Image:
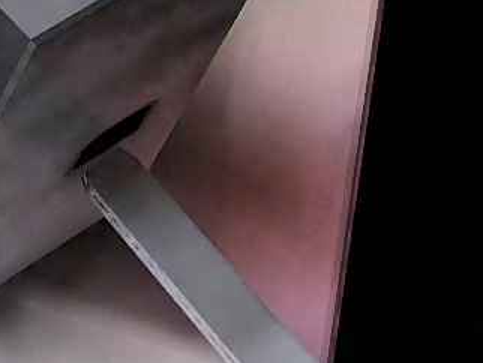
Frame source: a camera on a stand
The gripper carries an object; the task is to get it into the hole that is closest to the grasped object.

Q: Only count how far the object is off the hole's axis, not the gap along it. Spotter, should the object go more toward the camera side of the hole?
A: Yes
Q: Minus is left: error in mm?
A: -3.1 mm
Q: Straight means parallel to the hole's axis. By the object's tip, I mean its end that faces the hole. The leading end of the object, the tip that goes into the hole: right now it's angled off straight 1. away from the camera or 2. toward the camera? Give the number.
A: 2
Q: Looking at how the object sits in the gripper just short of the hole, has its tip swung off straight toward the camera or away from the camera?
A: Its tip has swung 9° toward the camera.
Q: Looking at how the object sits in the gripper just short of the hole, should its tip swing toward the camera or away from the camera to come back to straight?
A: Its tip should swing 9° away from the camera.
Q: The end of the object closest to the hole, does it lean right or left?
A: It leans right.
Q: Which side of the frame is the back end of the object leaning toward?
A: Left
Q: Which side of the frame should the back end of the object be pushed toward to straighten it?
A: Right
